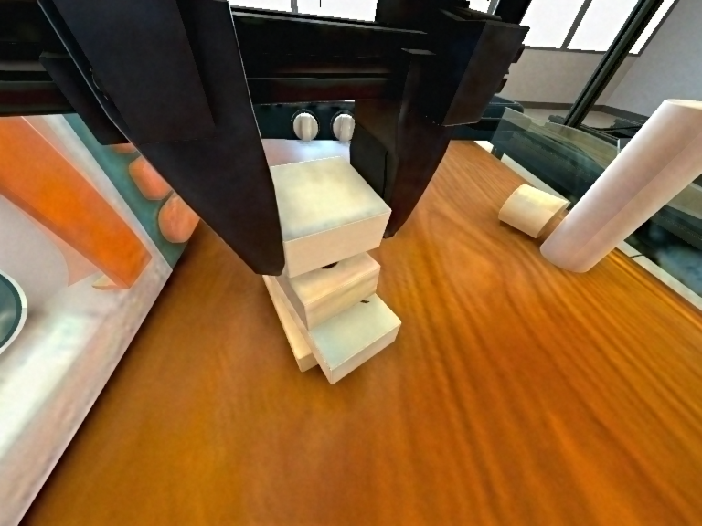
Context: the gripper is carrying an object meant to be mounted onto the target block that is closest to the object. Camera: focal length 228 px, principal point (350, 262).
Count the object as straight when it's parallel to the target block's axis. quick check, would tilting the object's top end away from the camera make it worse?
no

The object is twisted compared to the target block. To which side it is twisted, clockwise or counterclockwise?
Clockwise

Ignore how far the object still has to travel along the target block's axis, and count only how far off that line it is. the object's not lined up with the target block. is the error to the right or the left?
to the left

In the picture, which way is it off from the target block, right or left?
left

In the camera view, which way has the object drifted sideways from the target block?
To the left

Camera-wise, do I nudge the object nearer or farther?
nearer

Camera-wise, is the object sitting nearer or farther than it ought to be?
farther

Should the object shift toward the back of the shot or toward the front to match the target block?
Toward the front

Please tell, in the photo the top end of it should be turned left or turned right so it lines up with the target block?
left

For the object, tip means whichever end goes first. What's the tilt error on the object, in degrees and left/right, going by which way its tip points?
4.0° left

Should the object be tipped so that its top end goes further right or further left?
left
